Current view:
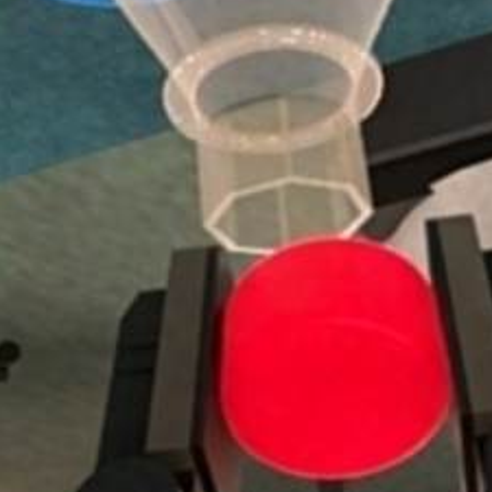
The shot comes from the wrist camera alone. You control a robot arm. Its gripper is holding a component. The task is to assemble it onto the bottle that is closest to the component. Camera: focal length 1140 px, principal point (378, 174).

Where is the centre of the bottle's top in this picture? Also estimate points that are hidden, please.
(289, 218)
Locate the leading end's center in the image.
(331, 317)
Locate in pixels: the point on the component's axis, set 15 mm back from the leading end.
(337, 394)
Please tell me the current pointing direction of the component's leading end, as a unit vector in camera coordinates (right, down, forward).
[-0.08, -0.55, 0.83]
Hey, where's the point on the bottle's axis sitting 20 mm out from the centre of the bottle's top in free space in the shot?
(304, 350)
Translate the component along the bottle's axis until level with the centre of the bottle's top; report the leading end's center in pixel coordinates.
(319, 223)
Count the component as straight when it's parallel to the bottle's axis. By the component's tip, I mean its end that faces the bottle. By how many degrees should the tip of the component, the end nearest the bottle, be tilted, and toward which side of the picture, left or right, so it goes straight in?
2.6° to the left
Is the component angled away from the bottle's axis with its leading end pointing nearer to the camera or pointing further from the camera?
further
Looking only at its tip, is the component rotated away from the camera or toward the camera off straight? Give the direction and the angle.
Away from the camera, 27.1°
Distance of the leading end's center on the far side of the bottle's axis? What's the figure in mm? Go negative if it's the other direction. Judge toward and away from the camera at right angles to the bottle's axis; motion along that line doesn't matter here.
+3
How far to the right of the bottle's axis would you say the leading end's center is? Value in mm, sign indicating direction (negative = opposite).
+4
